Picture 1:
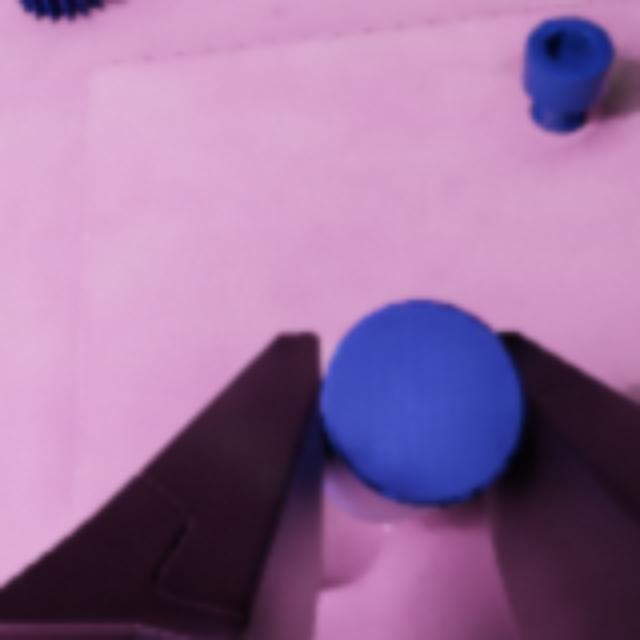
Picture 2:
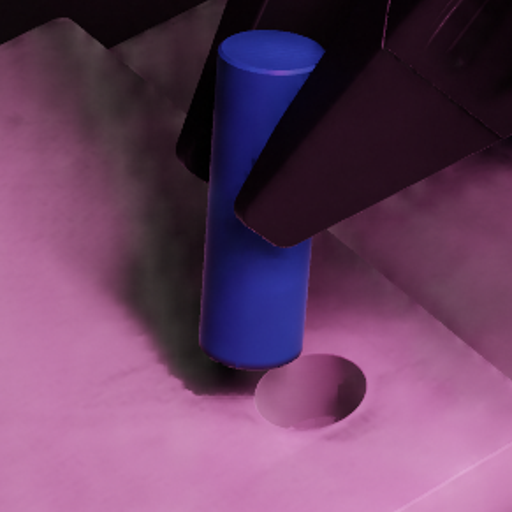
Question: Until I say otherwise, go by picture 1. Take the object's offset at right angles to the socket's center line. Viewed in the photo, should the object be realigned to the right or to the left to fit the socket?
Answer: Left

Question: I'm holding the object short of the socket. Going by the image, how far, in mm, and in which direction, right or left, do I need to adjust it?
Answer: 8.3 mm, left

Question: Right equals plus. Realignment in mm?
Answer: -8.3 mm

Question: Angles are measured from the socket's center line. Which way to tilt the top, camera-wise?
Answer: Away from the camera.

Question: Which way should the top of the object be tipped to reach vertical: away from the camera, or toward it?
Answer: away

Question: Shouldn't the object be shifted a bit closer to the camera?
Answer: Yes

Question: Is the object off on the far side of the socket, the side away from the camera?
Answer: Yes

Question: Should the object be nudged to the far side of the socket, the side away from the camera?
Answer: No

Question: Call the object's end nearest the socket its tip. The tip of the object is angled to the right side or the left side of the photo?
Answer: It is angled to the left side.

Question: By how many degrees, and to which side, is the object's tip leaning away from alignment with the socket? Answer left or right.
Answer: 3 degrees, left
